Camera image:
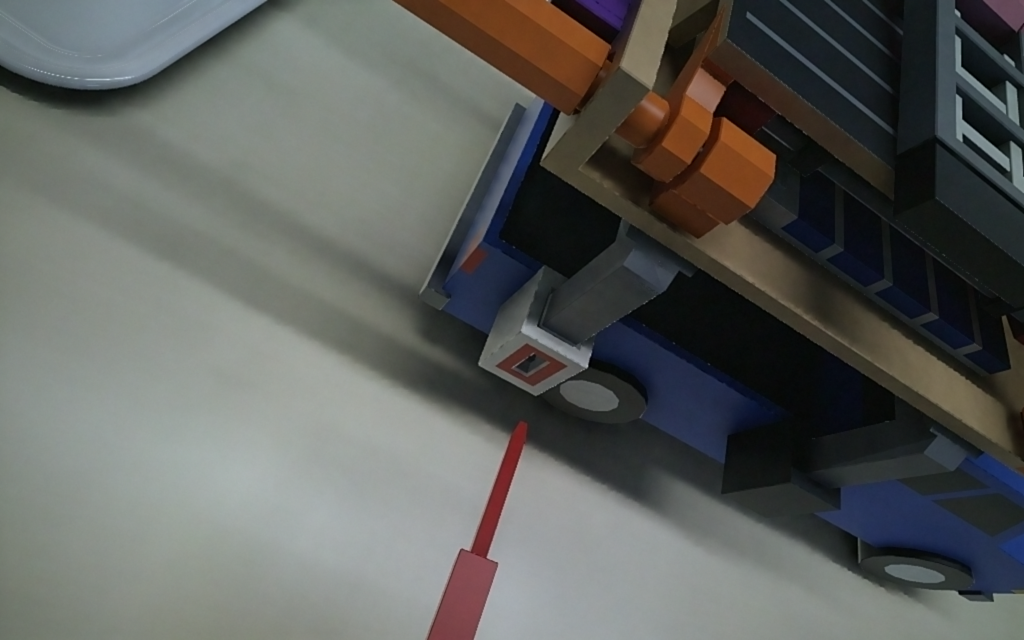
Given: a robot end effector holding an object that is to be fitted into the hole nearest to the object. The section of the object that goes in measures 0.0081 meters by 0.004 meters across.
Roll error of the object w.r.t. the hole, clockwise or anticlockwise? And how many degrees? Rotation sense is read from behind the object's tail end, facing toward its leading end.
Anticlockwise, 18°
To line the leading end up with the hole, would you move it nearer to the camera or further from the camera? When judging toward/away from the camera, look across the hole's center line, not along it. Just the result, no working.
Further
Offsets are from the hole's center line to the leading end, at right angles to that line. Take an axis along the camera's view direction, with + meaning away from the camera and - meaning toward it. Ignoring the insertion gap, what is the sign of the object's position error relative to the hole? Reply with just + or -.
-
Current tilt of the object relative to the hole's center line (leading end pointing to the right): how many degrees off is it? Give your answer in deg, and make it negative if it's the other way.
0
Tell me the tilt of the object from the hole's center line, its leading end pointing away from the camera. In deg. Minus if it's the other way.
-1
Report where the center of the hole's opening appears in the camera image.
(530, 365)
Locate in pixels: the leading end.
(522, 425)
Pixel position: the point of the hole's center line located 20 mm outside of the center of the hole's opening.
(508, 426)
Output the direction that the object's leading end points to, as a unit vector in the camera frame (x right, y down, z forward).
[0.32, -0.80, 0.51]
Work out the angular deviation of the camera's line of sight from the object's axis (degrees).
68°
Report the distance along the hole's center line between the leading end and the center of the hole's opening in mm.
19.6 mm
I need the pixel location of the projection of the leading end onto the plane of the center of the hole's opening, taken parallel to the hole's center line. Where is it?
(542, 365)
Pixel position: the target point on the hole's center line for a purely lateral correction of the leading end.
(509, 424)
